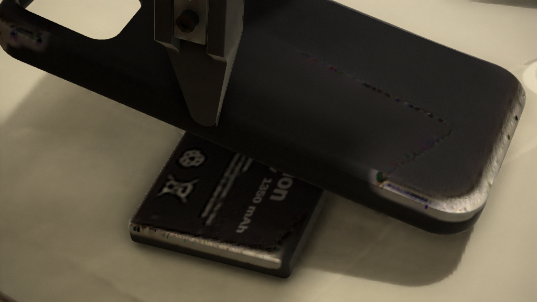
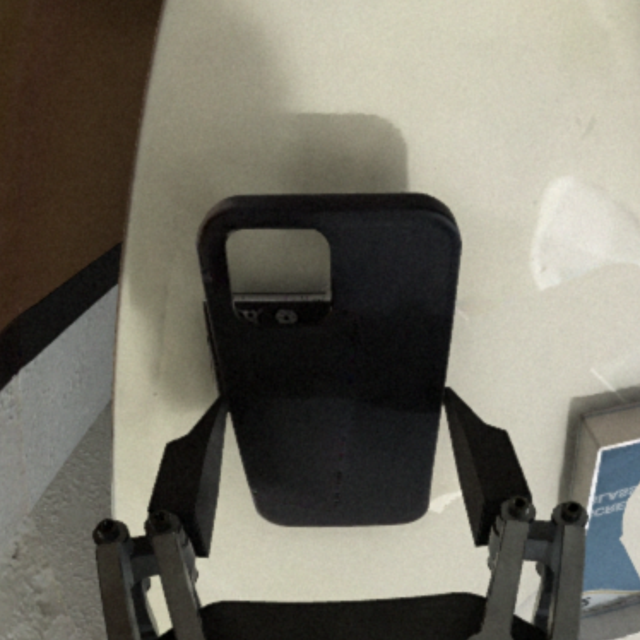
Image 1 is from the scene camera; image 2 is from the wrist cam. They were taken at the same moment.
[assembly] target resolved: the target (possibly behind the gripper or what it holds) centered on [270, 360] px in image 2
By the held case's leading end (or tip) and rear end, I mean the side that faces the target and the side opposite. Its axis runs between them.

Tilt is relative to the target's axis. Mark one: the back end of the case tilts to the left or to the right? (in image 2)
right
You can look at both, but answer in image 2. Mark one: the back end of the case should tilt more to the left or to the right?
left
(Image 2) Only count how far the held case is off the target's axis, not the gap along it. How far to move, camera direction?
6.5 mm away from the camera.
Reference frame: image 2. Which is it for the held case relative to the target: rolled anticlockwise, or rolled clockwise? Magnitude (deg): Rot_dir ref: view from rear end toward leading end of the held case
0 degrees
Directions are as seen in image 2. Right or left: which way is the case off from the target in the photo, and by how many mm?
Right, 26.1 mm
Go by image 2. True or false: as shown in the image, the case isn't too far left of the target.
True
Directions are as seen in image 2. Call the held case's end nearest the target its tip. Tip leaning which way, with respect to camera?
Toward the camera.
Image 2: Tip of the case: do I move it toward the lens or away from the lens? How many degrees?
Away from the lens, 14°
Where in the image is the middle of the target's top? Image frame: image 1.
[236, 185]
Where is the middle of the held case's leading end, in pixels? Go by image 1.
[261, 76]
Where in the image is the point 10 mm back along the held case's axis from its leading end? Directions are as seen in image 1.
[267, 53]
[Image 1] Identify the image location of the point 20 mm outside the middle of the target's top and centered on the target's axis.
[230, 138]
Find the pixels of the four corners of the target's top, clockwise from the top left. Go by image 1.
[191, 117], [343, 148], [287, 264], [123, 224]
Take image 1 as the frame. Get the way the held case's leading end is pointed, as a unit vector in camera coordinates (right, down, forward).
[-0.19, 0.69, 0.69]
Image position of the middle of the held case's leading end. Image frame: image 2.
[335, 391]
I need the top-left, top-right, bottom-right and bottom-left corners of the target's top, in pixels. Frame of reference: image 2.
[199, 297], [334, 297], [339, 416], [216, 413]
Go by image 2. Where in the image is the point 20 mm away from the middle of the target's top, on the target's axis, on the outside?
[262, 386]
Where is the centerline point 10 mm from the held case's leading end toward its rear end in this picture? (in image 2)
[336, 412]
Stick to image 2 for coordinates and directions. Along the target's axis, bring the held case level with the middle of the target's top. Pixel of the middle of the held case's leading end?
[338, 360]
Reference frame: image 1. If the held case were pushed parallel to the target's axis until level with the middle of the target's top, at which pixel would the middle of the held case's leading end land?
[266, 131]
